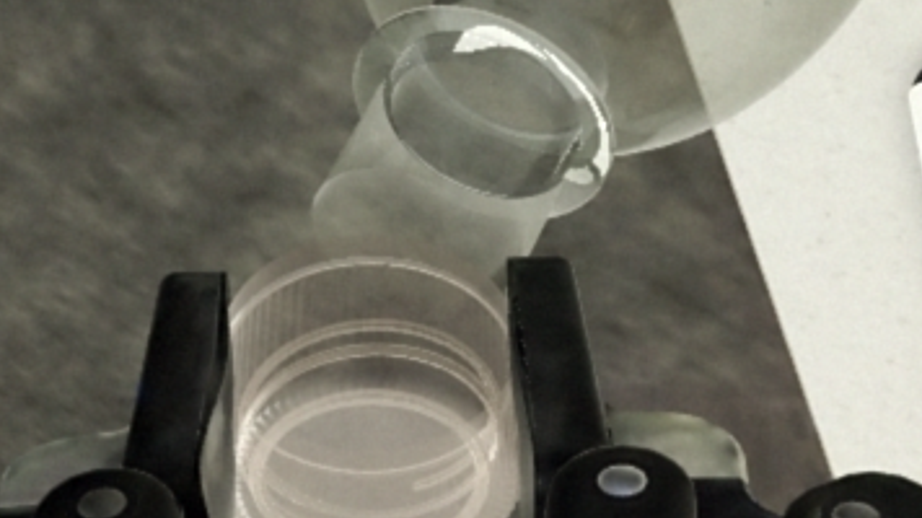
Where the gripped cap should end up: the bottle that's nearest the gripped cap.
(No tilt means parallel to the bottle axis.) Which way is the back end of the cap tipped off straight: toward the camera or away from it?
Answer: The back end is tipped toward the camera.
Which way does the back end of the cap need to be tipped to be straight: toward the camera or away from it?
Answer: The back end needs to be tipped away from the camera.
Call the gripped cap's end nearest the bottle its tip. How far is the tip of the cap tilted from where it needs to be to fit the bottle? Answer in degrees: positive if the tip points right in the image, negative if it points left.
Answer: -19°
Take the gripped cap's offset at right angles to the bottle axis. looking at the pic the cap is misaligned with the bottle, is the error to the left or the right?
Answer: to the right
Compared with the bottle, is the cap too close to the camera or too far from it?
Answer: Too far
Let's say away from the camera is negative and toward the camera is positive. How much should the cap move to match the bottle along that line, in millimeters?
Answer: +3.1 mm
